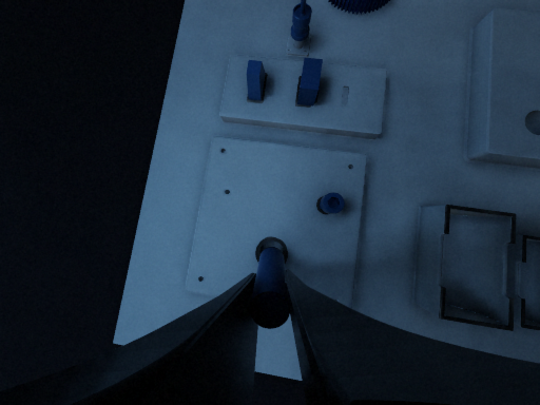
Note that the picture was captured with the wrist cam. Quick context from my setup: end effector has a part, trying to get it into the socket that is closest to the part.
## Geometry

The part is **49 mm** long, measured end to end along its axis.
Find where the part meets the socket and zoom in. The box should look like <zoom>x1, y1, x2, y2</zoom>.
<zoom>230, 210, 360, 340</zoom>
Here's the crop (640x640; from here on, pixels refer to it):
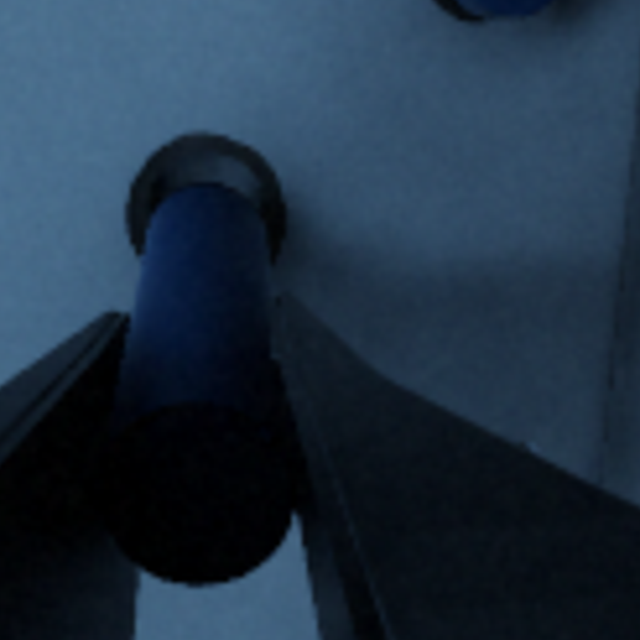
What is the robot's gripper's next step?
Swing the part's back end 12° up in the image, pivoting on its leading end. Shift the part 2.4 mm up in the image. Then push it straight in.
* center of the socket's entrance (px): [206, 216]
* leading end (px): [206, 237]
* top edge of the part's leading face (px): [206, 180]
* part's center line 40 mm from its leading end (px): [199, 427]
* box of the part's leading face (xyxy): [148, 180, 265, 293]
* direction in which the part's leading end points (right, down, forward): [0.03, -0.11, 0.99]
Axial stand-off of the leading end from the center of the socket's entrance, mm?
Unclear from nearly end-on: about 0 to 14 mm. A side view would help.
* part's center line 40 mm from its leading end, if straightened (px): [190, 333]
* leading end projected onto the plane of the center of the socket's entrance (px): [207, 234]
